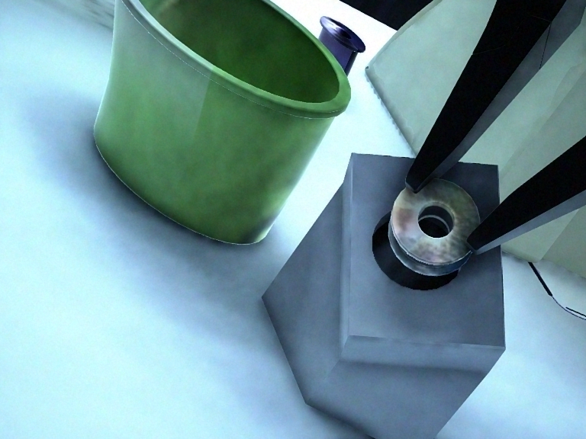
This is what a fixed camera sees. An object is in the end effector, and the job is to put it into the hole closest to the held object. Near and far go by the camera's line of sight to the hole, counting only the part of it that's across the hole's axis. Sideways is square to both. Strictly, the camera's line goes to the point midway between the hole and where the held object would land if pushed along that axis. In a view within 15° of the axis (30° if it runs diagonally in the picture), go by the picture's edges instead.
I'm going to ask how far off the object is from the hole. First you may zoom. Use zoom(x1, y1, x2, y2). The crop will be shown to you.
zoom(300, 140, 530, 370)
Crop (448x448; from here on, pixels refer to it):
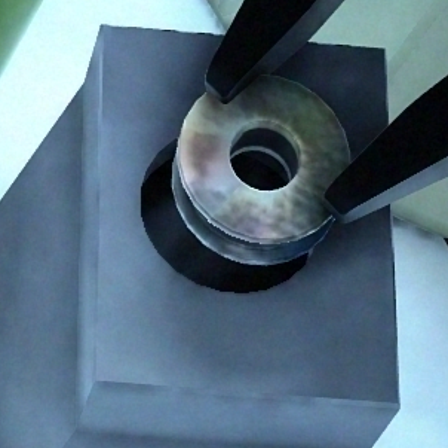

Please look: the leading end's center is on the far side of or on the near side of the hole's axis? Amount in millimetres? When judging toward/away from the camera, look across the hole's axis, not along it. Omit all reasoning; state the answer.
2.4 mm to the far side

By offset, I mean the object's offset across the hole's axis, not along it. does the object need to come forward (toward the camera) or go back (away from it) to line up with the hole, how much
forward, 2.4 mm

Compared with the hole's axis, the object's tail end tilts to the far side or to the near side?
near side

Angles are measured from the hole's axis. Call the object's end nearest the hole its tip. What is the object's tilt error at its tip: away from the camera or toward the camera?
The tip is off by 8° away from the camera.

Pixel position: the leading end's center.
(255, 183)

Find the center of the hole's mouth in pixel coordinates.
(230, 208)

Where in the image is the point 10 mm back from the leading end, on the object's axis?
(270, 160)

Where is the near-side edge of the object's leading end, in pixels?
(220, 257)

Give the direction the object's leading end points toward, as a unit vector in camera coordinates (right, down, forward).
[-0.09, 0.31, 0.95]

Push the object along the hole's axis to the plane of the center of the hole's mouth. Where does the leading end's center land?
(247, 199)
